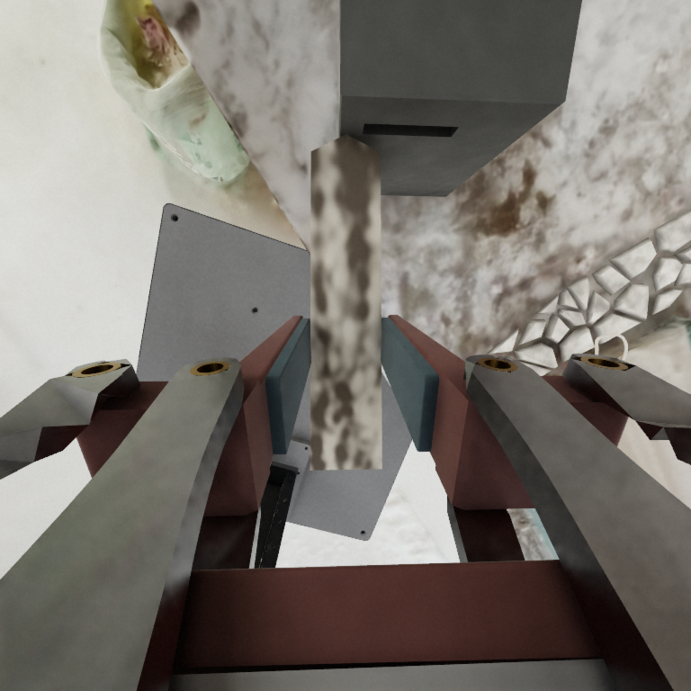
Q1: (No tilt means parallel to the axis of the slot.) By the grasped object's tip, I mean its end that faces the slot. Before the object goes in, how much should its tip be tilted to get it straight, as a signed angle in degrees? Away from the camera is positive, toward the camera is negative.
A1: +5°
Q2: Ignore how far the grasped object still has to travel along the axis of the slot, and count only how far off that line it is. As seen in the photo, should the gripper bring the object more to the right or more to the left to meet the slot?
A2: It should bring it more to the right.
